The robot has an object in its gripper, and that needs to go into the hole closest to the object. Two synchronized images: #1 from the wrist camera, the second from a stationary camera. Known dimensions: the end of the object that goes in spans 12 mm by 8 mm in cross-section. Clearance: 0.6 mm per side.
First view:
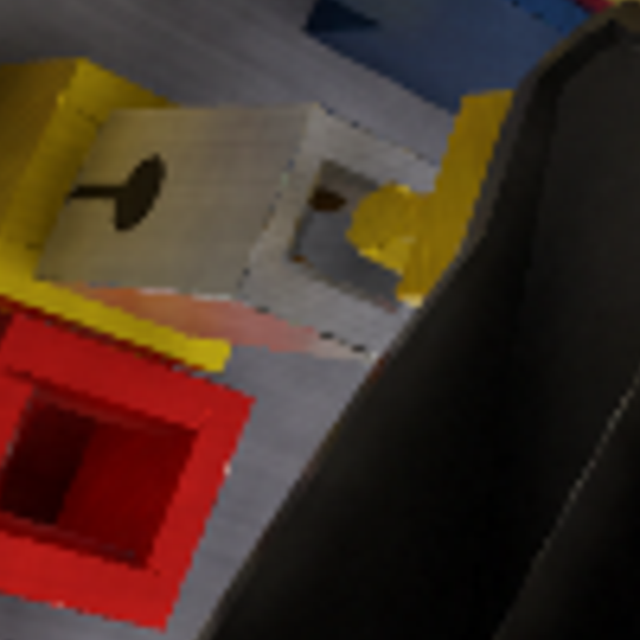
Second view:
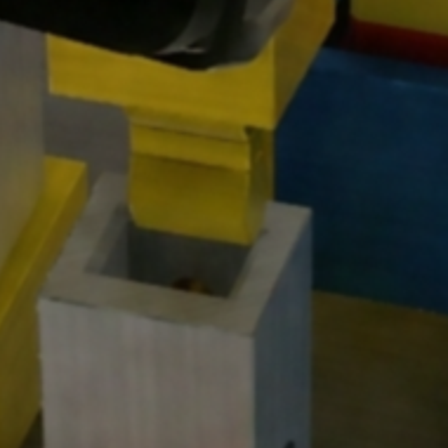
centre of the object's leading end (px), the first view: (397, 240)
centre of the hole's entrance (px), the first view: (360, 237)
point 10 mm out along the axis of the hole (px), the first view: (418, 241)
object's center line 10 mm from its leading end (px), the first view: (455, 238)
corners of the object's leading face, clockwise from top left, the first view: (361, 193), (448, 236), (432, 285), (342, 243)
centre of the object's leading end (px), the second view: (199, 226)
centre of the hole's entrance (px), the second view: (176, 250)
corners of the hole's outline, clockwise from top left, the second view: (122, 206), (262, 232), (231, 296), (88, 269)
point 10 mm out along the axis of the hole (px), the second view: (174, 169)
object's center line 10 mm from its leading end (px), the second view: (197, 140)
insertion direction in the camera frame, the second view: [-0.04, 0.76, 0.65]
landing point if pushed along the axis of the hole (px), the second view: (200, 250)
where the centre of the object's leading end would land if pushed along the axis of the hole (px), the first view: (379, 239)
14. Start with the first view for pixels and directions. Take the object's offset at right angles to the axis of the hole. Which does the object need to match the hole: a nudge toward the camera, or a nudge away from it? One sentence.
It needs a nudge toward the camera.
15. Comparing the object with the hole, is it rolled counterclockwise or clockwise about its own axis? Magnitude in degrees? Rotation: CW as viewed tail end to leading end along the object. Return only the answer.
1 deg clockwise
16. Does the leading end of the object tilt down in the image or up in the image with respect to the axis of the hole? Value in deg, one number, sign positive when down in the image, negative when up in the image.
3
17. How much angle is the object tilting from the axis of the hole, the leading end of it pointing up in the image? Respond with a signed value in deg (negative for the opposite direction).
-3
